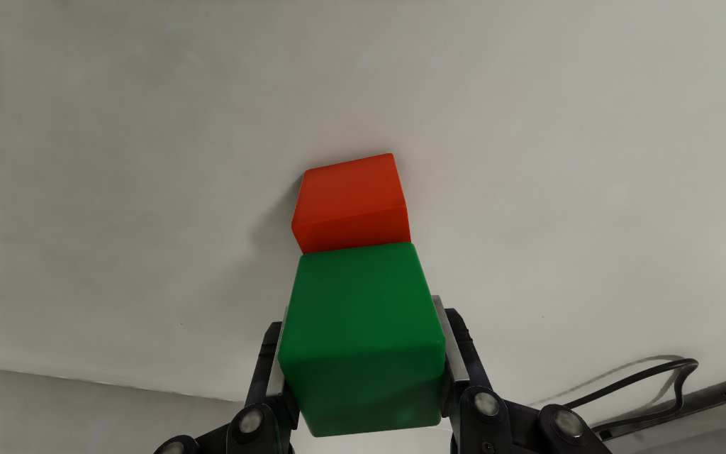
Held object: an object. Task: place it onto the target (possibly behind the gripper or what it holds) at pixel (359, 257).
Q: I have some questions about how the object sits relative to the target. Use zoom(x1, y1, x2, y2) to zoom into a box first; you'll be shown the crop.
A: zoom(160, 70, 500, 410)
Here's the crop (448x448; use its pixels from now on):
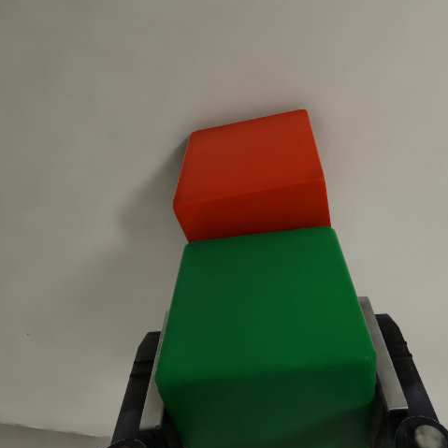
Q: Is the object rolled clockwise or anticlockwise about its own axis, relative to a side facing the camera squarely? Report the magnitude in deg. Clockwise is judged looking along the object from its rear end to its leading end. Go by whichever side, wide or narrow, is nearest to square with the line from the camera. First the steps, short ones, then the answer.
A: Across its leading end, its midline runs from [199, 295] to [335, 280]
Square to the camera, that would run from [198, 291] to [335, 284]
So it's rolled about 4° anticlockwise
Answer: Anticlockwise, 4°
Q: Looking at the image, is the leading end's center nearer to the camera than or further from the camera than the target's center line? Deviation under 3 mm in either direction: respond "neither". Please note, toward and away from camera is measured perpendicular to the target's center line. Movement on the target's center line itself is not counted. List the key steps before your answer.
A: Leading end at [267, 288], target at [262, 246]
Gap along the axis ≈ 6.4 mm
Pushed straight on, it lands at [266, 274]
Its miss has a component of 27.4 px further from the camera
Scale that way ≈ 1.9 px/mm
Offset = 27.4 / 1.9 = 14.4 mm
Answer: Further
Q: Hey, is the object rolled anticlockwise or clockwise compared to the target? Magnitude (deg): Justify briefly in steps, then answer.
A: Across its leading end, its midline runs from [199, 295] to [335, 280]
Matched to the target, that would run from [201, 300] to [334, 275]
So it's rolled about 5° clockwise
Answer: Clockwise, 5°
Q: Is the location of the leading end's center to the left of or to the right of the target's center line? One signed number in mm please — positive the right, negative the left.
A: +1.0
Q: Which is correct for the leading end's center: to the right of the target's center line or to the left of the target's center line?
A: Right
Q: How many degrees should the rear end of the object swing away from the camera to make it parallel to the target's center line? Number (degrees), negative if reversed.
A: +7
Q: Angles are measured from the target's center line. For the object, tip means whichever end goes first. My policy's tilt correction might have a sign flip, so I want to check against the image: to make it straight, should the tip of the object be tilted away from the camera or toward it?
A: The tip should be tilted toward the camera.
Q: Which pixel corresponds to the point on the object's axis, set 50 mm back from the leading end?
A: [274, 431]
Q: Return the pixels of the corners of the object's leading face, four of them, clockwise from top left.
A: [183, 240], [333, 222], [336, 327], [212, 341]
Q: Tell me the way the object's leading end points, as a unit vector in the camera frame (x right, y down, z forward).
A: [-0.04, -0.53, 0.85]
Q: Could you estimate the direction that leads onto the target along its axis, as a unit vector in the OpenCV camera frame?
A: [-0.03, -0.63, 0.77]
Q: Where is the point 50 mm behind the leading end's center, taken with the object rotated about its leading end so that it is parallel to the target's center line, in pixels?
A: [273, 443]
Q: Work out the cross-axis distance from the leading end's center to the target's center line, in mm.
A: 14.5 mm
